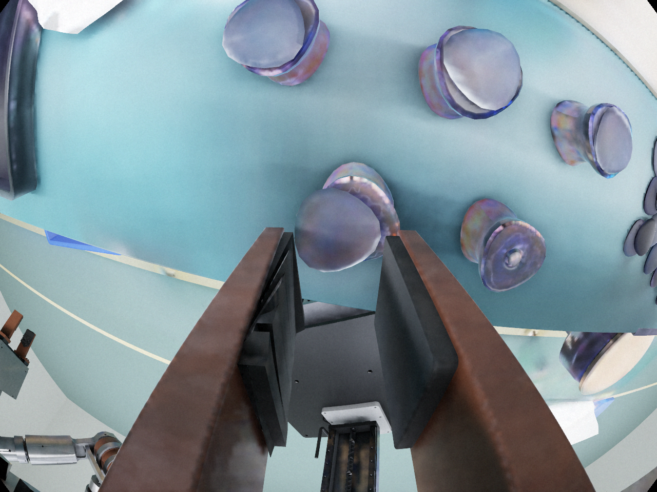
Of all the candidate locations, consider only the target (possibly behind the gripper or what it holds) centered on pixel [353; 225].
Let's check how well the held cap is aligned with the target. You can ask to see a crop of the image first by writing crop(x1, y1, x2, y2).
crop(240, 110, 460, 330)
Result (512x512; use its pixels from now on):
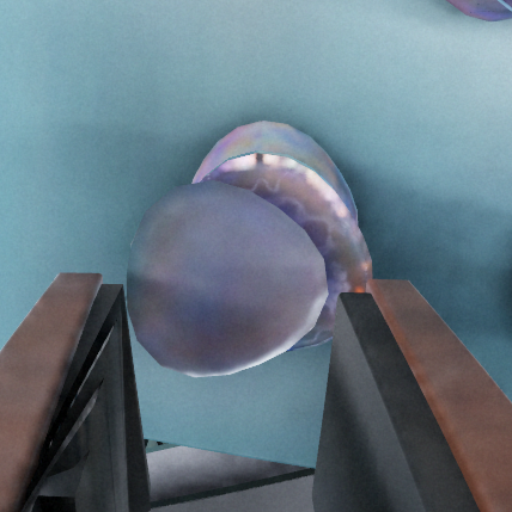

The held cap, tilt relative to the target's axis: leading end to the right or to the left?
Left

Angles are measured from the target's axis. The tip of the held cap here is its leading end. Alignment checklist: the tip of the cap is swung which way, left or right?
left

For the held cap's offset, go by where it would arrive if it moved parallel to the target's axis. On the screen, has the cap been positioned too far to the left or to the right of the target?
It has been positioned too far to the left.

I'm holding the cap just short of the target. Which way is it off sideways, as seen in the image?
Left.

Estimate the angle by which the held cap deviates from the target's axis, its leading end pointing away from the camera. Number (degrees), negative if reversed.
7
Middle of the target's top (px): [264, 267]
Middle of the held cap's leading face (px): [221, 281]
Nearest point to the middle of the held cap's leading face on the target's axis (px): [262, 285]
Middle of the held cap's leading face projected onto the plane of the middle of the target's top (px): [225, 263]
